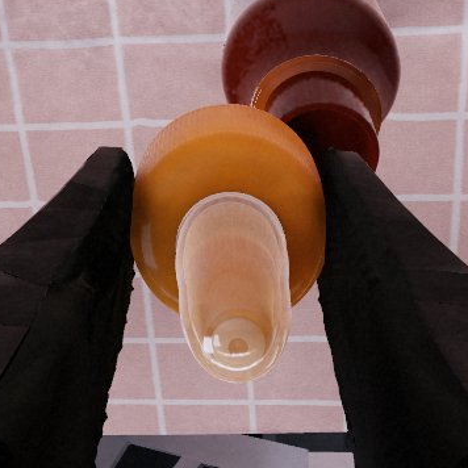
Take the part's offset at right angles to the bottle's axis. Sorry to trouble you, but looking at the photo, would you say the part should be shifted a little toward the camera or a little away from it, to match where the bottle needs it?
away
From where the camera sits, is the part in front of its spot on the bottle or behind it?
in front
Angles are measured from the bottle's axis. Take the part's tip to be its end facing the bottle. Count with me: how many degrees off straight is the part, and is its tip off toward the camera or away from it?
13 degrees, away from the camera.
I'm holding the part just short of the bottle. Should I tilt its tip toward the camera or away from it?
Toward the camera.
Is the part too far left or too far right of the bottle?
left
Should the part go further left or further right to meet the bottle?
right
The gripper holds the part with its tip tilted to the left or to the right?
The tip is tilted to the left.
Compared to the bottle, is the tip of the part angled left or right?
Left.
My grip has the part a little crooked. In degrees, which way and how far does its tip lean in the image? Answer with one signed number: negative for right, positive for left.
4°
